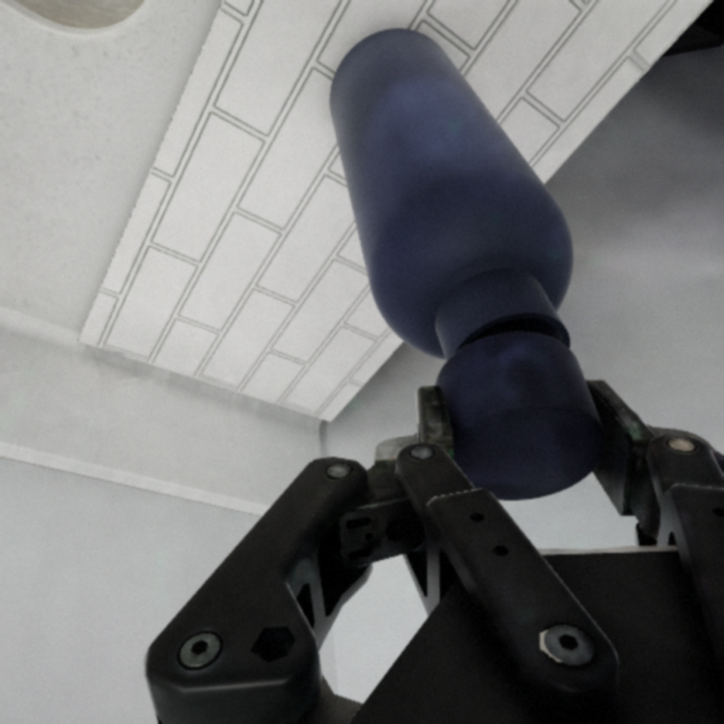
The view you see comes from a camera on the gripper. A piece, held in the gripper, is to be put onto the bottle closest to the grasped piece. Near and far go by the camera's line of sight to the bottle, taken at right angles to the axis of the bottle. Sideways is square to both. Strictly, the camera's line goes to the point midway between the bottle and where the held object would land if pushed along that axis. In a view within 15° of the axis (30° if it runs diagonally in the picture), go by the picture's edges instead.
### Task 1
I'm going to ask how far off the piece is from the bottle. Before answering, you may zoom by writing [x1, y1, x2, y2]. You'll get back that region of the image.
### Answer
[390, 250, 620, 480]
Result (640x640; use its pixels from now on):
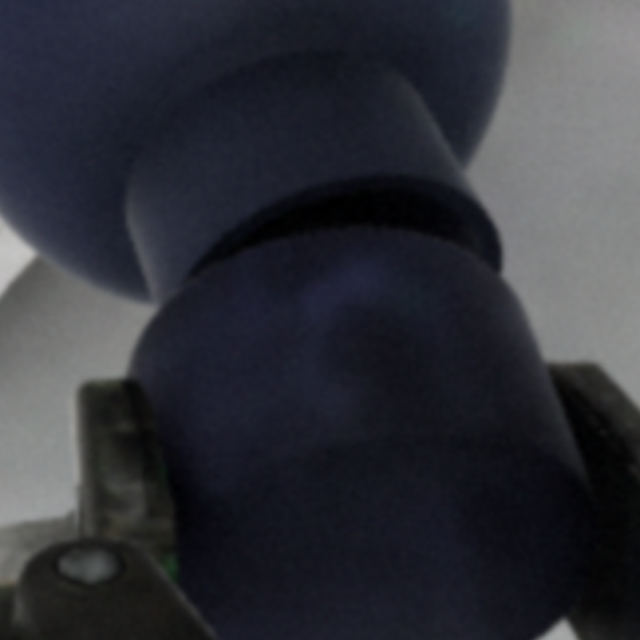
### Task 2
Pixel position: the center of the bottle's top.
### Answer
(335,306)
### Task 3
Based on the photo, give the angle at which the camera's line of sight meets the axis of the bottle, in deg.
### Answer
49
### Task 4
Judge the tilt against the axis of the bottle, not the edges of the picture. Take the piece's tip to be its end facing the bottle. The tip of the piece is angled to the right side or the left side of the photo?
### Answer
It is angled to the right side.
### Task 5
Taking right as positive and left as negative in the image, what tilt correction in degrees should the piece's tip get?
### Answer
-7°
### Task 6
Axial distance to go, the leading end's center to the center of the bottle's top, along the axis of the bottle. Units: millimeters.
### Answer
6 mm
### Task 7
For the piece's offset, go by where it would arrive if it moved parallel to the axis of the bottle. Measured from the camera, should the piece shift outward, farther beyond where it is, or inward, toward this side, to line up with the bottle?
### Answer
Inward
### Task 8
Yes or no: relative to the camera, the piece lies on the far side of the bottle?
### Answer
Yes
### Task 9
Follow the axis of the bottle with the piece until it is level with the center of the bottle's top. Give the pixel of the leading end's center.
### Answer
(307,334)
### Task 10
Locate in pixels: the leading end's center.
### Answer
(323,372)
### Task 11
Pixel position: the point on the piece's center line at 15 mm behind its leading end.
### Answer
(348,480)
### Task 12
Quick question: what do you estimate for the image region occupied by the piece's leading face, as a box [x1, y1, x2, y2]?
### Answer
[124, 221, 529, 498]
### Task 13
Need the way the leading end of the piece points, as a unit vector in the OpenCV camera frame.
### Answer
[0.02, -0.69, 0.72]
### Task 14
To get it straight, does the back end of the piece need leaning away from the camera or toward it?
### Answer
Away from the camera
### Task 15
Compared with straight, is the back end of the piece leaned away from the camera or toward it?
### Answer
Toward the camera
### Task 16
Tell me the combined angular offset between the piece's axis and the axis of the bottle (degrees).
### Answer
8
